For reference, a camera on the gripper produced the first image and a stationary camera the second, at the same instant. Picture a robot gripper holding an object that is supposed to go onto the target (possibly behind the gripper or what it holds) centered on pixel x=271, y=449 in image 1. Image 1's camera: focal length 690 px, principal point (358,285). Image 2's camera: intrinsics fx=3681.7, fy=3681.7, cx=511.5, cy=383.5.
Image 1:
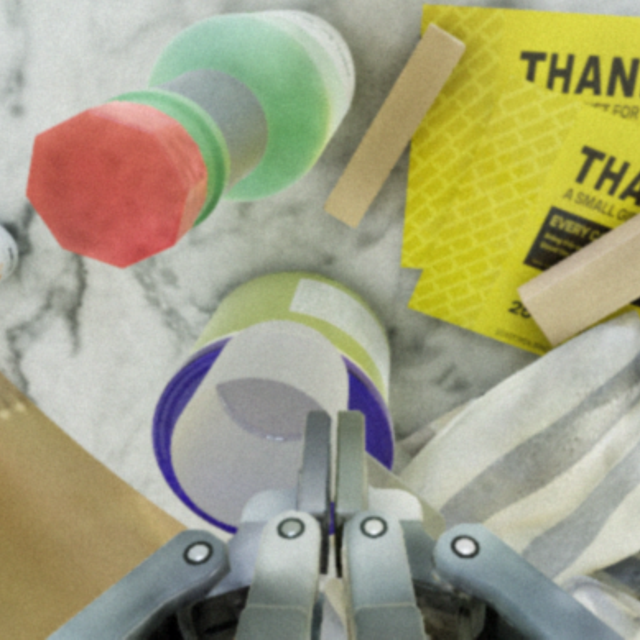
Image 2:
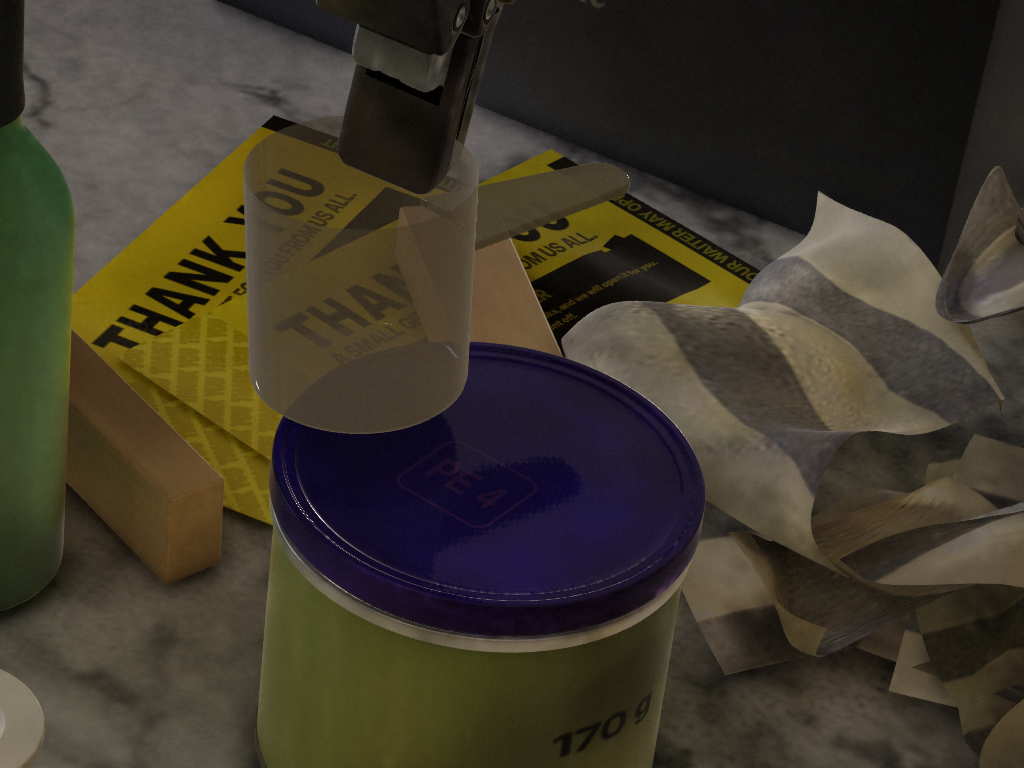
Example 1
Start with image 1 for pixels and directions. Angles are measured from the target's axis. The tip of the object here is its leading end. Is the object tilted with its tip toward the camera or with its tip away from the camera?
It's tilted 5° with its tip away from the camera.
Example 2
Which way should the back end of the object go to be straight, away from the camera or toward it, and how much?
Away from the camera, 5 degrees.
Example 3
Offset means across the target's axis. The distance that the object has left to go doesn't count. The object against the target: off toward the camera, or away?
toward the camera
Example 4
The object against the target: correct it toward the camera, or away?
away
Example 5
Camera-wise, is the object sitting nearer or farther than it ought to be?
nearer
